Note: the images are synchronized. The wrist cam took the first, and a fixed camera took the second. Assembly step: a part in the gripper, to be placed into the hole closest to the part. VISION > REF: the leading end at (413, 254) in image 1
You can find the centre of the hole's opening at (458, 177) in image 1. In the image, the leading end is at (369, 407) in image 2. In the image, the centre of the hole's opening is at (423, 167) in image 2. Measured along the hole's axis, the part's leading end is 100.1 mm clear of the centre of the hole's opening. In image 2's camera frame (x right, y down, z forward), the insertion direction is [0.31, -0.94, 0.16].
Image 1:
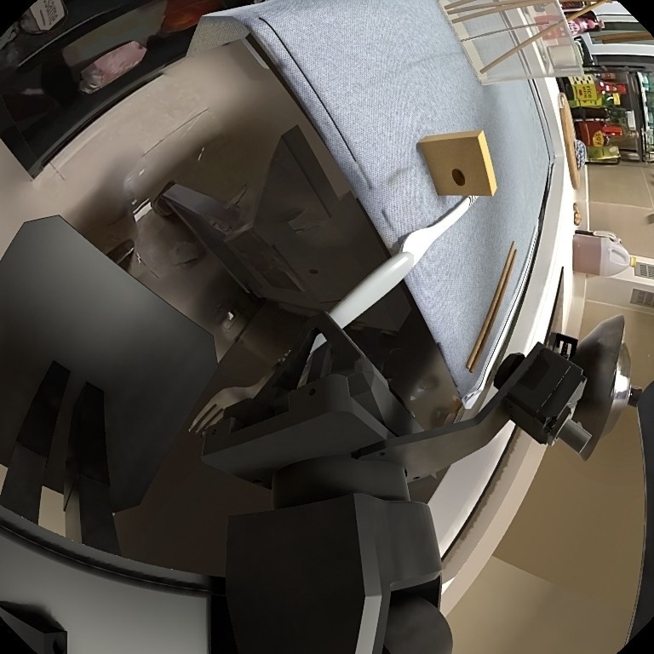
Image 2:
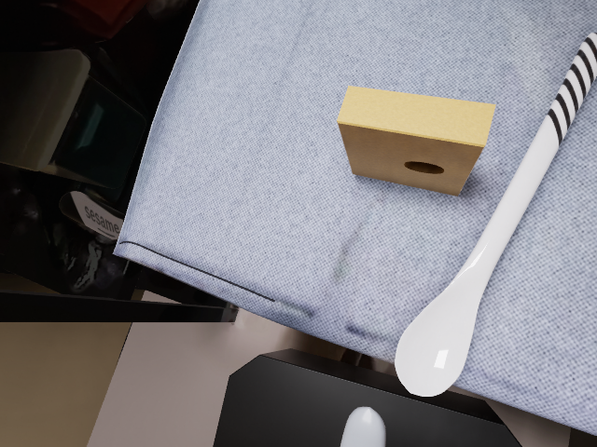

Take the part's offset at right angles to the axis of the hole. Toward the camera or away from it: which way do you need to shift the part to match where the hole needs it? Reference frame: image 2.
Away

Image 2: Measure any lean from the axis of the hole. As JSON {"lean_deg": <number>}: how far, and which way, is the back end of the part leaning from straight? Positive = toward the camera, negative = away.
{"lean_deg": -24}

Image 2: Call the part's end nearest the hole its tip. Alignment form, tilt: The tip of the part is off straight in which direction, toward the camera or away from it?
The tip is off straight by 24° toward the camera.
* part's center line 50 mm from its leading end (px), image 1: (355, 304)
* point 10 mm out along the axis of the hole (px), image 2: (417, 188)
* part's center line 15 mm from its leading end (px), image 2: (363, 441)
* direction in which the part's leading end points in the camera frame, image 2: [0.10, -0.97, -0.21]
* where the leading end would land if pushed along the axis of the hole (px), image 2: (435, 168)
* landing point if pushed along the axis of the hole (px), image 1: (461, 182)

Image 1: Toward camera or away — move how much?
2.4 mm toward the camera.
